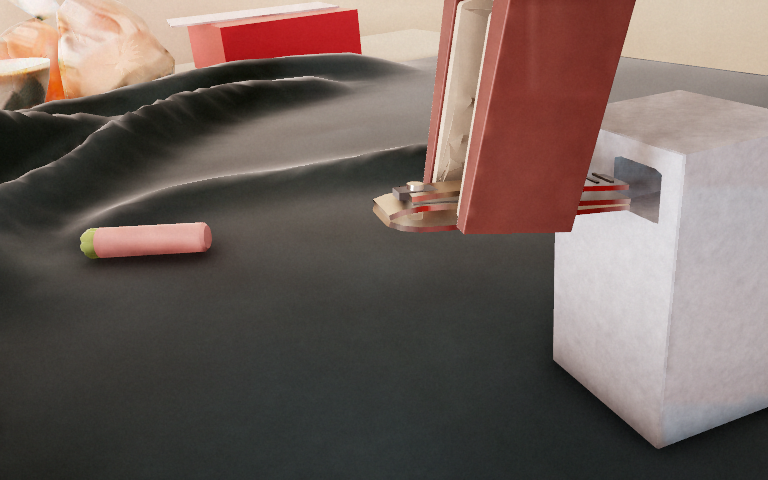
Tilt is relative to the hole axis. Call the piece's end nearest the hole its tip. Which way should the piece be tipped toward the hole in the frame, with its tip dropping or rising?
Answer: rising
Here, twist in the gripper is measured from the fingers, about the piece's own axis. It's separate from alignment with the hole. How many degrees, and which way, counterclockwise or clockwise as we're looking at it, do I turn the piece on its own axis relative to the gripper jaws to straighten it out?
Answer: 6 degrees clockwise
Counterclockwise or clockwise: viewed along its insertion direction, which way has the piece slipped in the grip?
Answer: It has slipped counterclockwise in the grip.
